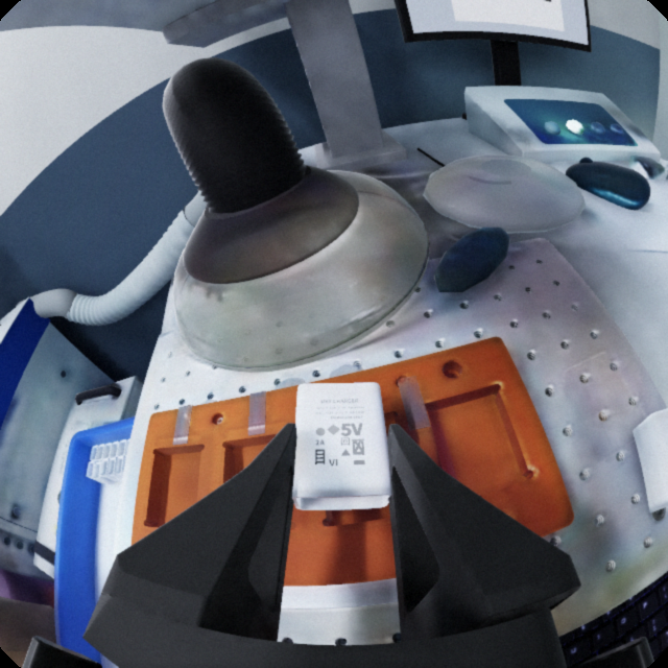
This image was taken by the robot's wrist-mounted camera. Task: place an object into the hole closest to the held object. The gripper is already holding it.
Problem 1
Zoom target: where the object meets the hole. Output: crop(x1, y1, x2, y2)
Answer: crop(240, 350, 450, 560)
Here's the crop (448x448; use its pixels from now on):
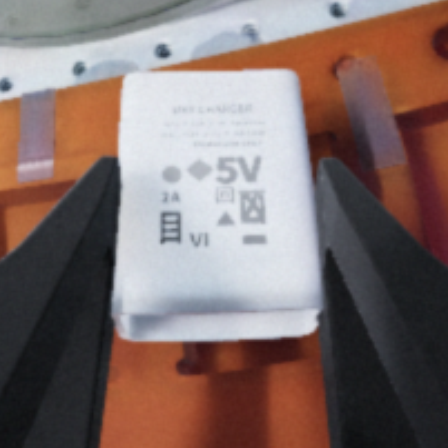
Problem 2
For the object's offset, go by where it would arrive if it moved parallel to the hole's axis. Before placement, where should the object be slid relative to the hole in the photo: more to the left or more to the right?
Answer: It should be slid more to the right.
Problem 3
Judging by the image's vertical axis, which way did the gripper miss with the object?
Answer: Up
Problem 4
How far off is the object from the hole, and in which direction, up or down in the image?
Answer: 4 mm up
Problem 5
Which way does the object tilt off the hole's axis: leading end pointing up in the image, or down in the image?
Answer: Down
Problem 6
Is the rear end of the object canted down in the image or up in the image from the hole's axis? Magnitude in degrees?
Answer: Up, 2 deg
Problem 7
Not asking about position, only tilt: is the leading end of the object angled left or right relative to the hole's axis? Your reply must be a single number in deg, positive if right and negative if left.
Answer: -15
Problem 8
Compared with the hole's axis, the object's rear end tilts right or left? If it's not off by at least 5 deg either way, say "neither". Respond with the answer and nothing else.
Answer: Right
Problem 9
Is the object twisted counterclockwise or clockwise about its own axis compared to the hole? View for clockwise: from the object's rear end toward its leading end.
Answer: Clockwise
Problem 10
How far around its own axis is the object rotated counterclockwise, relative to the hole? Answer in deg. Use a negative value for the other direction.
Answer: -4
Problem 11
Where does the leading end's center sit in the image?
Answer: (212, 227)
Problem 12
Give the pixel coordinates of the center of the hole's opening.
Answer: (260, 251)
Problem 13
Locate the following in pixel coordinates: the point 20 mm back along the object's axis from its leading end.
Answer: (215, 187)
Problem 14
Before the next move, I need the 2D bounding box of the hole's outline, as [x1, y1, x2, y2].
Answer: [159, 128, 378, 378]
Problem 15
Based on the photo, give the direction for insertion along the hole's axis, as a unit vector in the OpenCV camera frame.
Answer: [0.25, 0.63, 0.74]
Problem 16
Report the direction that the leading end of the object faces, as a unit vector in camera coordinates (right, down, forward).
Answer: [0.00, 0.68, 0.74]
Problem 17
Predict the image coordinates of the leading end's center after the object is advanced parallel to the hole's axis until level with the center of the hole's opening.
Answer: (220, 236)
